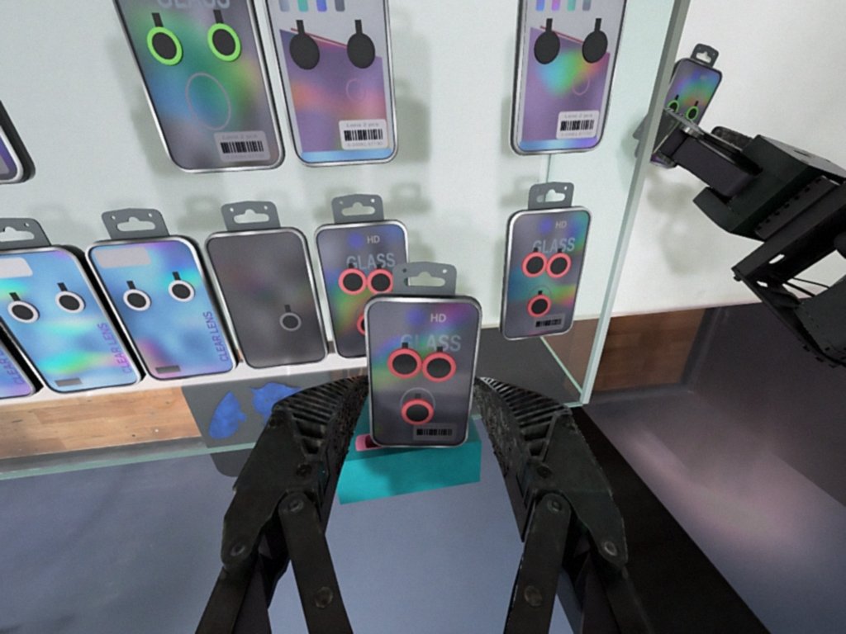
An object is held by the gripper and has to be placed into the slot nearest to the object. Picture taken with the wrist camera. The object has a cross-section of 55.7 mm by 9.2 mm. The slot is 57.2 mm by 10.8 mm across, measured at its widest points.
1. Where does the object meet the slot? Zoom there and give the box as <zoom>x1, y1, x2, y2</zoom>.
<zoom>280, 250, 570, 540</zoom>
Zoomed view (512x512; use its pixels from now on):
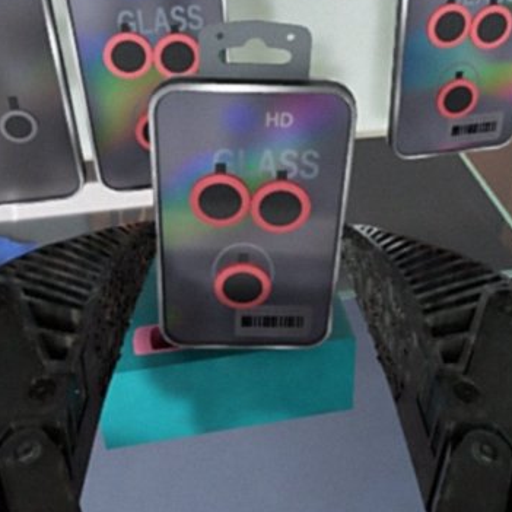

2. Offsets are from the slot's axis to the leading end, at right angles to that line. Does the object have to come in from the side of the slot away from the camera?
No

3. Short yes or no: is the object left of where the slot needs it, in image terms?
No

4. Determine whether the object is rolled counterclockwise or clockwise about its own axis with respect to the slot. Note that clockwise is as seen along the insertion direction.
Clockwise

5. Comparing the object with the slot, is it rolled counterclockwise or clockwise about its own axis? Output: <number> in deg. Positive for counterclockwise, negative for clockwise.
-7.3

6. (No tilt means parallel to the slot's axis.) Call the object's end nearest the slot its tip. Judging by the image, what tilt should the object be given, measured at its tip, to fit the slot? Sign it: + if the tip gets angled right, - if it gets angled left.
4.5°
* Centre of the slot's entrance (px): (232, 327)
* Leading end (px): (245, 340)
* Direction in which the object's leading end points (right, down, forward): [-0.03, 0.90, 0.43]
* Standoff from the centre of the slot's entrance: 5.4 mm
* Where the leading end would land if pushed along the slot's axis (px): (246, 351)
